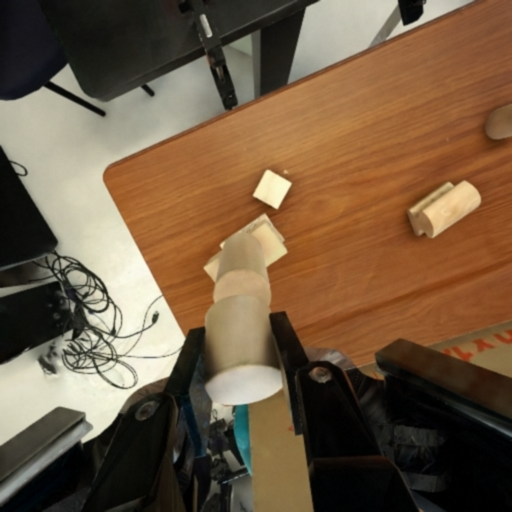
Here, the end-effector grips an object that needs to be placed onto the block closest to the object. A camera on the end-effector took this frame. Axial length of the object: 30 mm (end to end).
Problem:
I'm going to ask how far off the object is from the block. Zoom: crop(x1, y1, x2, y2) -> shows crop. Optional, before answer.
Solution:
crop(140, 200, 360, 420)
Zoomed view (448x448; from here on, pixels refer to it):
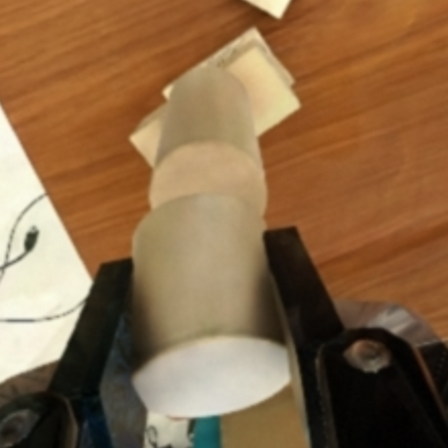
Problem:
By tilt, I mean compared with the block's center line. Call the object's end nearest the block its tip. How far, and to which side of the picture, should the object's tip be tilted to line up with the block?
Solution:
12° to the right
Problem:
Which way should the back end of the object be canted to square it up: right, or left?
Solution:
It should be canted left.
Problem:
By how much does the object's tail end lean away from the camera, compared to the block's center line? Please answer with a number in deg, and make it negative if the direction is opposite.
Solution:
22
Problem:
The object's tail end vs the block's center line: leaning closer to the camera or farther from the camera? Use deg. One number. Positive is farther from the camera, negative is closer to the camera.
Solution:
22
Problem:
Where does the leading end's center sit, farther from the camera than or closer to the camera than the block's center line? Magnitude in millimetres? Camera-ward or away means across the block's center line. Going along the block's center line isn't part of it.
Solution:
1 mm closer
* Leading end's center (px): (200,237)
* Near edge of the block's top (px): (217,140)
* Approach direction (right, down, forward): [0.01, -0.25, 0.97]
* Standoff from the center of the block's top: 22 mm
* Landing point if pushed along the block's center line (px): (207,194)
